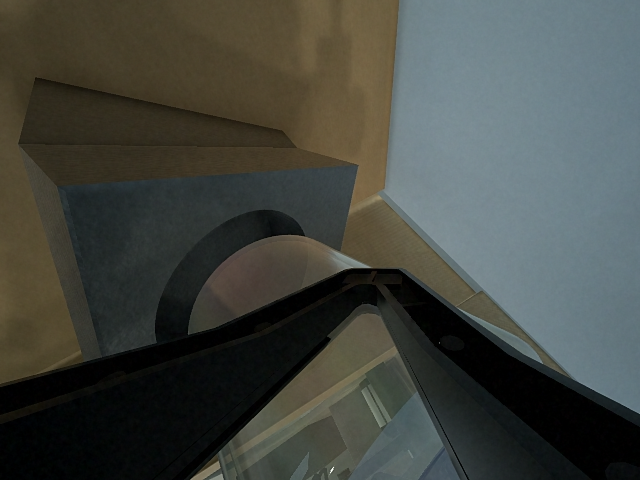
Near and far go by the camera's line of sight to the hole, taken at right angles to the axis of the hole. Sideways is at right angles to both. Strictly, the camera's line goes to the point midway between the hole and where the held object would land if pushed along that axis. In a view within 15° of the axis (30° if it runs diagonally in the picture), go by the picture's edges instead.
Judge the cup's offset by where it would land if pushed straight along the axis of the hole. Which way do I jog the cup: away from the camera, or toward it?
toward
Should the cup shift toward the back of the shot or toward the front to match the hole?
Toward the front
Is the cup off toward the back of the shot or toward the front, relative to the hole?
Toward the back
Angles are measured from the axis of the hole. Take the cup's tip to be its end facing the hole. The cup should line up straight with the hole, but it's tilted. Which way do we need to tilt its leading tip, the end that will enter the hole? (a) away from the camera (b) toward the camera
b
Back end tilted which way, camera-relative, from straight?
Toward the camera.
